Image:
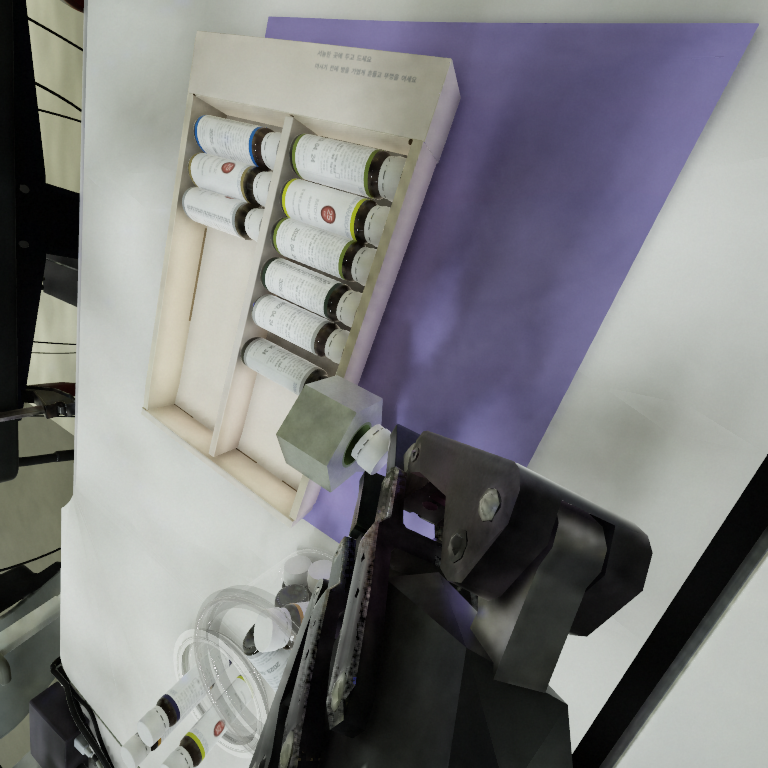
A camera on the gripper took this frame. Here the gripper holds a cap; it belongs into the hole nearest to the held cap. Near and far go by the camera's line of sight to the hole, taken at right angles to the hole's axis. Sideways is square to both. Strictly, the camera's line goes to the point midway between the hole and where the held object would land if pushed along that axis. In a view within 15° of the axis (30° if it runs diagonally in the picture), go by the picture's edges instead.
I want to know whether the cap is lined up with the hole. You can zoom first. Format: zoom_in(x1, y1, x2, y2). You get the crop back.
zoom_in(300, 390, 410, 500)
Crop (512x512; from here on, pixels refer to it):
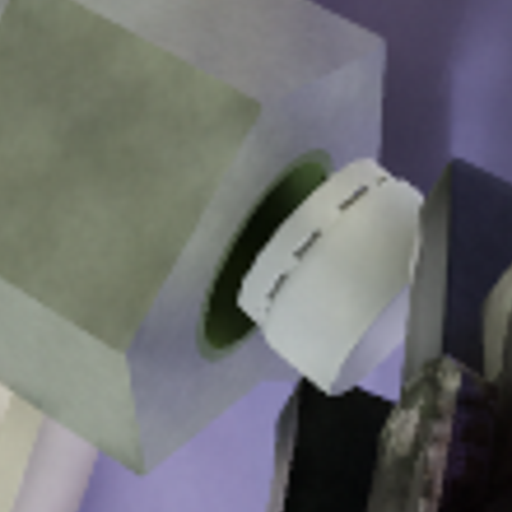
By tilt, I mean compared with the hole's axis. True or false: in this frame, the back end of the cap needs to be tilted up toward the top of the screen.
True
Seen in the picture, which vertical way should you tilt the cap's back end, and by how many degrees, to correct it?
Up, 11.9°
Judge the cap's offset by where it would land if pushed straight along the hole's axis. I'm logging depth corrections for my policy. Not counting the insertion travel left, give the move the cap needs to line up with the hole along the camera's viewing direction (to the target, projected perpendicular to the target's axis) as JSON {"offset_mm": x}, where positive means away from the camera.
{"offset_mm": 3.8}
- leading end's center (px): [306, 233]
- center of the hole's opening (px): [268, 255]
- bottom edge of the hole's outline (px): [214, 348]
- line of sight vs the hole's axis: 71.2°
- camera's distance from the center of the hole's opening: 17.4 cm
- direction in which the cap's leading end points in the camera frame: [-0.74, -0.60, 0.30]
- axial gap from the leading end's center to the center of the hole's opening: 0.38 cm
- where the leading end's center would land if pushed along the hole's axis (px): [277, 216]
